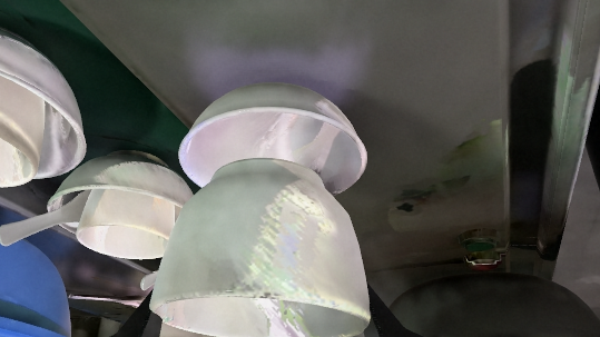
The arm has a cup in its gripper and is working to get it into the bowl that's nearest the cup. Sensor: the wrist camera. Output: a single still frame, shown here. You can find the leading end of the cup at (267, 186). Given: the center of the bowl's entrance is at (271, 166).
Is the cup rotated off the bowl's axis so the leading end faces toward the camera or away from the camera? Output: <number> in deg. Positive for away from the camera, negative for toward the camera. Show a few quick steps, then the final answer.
Leading end at (267, 186)
50 mm back along its center line: (259, 323)
If it were straight, that would be at (261, 322)
The difference has a component of 0.5 px away from the camera
At about 0.66 px/mm, that's 0.5 / 0.66 = 0.8 mm
Its back end leans asin(0.8 / 50) = 1° that way, so its leading end points toward the camera
Final answer: -1

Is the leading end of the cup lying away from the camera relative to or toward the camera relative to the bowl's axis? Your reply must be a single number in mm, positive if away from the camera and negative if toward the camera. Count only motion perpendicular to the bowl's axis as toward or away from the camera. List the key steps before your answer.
Leading end at (267, 186), bowl at (271, 166)
Gap along the axis ≈ 32.3 mm
Pushed straight in, it lands at (269, 114)
Its miss has a component of 51.3 px toward the camera
Scale that way ≈ 1.26 px/mm
Offset = 51.3 / 1.26 = 40.7 mm
Final answer: -40.7

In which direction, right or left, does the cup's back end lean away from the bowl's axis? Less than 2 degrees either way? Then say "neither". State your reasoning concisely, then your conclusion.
Leading end at (267, 186)
50 mm back along its center line: (259, 323)
If it were straight, that would be at (261, 322)
The difference has a component of 2.8 px left
At about 3.1 px/mm, that's 2.8 / 3.1 = 0.9 mm
Its back end leans asin(0.9 / 50) = 1° that way, so its leading end points right
Final answer: neither
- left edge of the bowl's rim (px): (184, 163)
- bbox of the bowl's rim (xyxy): [184, 113, 361, 204]
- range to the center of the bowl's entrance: 22.6 cm
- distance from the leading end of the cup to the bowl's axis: 40.6 mm
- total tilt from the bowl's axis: 1 degree
